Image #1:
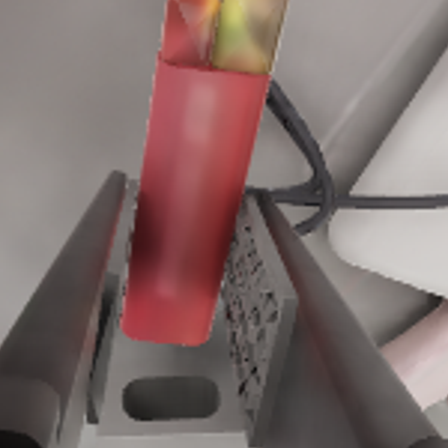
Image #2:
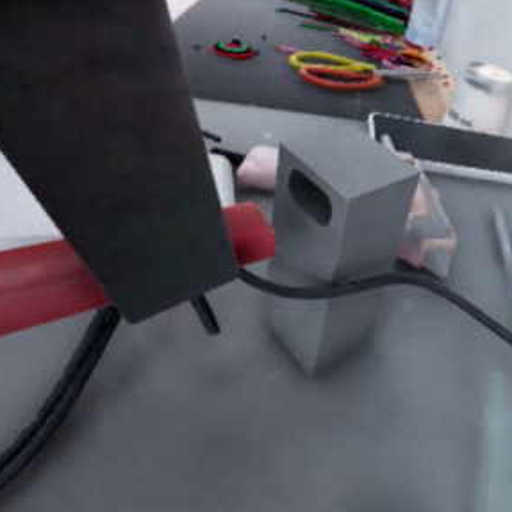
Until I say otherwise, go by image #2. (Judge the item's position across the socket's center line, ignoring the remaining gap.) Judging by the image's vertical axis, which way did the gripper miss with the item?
Down
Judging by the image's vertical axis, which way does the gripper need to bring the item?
Up
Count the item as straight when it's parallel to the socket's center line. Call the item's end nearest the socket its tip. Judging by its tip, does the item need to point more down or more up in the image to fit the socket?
up
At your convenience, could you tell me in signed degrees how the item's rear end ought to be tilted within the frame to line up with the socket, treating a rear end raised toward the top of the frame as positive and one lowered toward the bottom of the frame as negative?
-7°
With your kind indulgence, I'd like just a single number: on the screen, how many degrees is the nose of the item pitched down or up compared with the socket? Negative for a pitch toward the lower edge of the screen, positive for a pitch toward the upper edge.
-7°
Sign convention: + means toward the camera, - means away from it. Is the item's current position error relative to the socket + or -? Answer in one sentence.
The error is -.
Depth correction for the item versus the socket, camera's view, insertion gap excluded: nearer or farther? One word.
nearer
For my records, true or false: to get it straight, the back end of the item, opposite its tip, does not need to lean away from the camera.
True
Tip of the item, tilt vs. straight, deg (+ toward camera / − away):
6°
